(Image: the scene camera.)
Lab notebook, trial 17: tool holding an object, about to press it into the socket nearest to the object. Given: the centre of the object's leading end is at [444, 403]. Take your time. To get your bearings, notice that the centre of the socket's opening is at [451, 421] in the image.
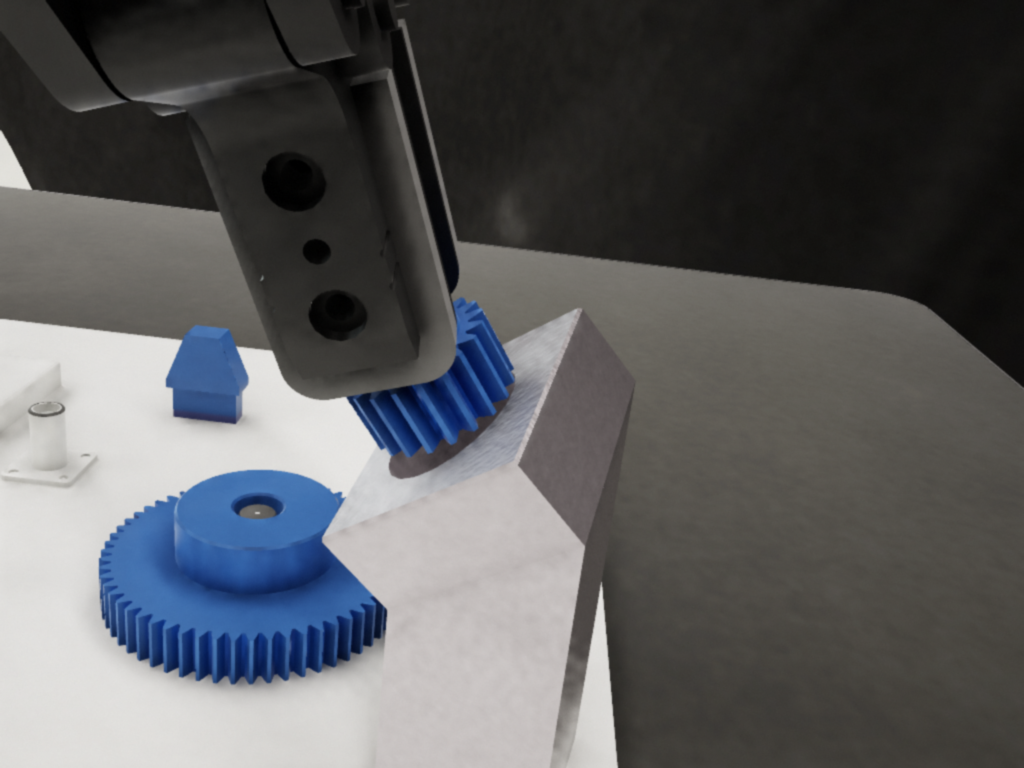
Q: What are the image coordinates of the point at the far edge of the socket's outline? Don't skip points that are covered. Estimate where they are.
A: [434, 401]

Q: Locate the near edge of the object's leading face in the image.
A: [469, 435]

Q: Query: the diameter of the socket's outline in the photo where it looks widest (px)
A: 158 px

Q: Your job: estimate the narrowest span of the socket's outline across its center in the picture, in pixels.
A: 54 px

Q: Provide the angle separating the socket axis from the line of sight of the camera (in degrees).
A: 70 degrees

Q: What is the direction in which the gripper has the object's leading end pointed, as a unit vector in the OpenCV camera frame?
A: [0.42, 0.76, 0.49]

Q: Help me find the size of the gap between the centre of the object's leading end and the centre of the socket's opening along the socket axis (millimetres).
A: 4.1 mm

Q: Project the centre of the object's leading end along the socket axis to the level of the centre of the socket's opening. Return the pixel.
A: [461, 423]

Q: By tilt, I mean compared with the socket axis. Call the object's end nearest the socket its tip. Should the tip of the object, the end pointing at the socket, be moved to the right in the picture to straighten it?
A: Yes

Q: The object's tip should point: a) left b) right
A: b

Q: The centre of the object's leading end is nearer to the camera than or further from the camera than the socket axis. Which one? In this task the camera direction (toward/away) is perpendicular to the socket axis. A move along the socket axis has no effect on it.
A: Nearer

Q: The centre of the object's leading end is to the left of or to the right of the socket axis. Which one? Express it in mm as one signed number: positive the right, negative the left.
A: +1.0

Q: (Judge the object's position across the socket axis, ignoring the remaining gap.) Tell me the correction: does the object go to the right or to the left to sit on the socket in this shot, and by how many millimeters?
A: To the left, 1.0 millimeters

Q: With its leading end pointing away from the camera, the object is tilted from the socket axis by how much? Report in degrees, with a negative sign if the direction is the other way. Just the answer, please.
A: +10

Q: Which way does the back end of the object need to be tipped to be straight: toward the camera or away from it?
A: The back end needs to be tipped away from the camera.
